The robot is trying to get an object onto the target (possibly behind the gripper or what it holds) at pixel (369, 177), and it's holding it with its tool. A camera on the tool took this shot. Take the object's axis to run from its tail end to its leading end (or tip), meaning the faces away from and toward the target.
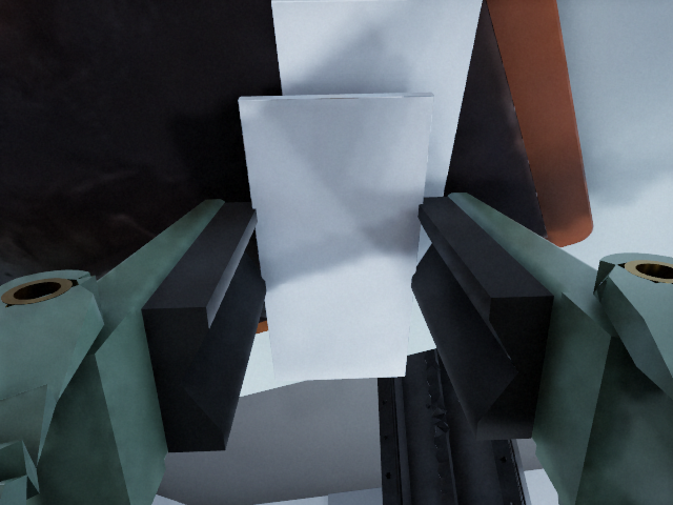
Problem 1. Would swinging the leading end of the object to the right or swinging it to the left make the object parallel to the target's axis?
right
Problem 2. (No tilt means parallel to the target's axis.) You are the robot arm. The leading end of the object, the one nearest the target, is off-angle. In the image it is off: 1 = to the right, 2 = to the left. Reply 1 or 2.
2
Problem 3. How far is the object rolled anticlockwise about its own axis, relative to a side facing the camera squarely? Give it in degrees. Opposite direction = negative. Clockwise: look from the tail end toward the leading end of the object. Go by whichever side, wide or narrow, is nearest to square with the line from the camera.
-3
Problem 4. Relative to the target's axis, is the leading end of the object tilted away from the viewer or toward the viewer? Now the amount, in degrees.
away, 14 deg
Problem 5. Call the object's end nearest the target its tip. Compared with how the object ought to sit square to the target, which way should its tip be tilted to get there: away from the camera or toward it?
Toward it
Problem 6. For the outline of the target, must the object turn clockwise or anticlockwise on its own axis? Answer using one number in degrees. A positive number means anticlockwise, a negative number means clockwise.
+1
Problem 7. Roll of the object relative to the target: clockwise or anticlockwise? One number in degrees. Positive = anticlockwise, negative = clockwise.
-1
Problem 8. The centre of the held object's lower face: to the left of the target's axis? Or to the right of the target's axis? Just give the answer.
left
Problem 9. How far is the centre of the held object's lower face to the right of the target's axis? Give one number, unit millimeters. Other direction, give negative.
-7.1
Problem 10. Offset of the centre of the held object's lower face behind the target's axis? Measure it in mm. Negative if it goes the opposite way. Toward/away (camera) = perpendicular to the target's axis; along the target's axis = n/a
+13.0
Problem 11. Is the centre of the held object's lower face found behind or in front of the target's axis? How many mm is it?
behind, 13.0 mm
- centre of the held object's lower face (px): (338, 261)
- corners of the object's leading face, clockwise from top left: (239, 96), (431, 92), (403, 370), (275, 375)
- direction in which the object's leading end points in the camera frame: [-0.04, -0.57, 0.82]
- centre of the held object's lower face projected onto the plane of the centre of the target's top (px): (339, 218)
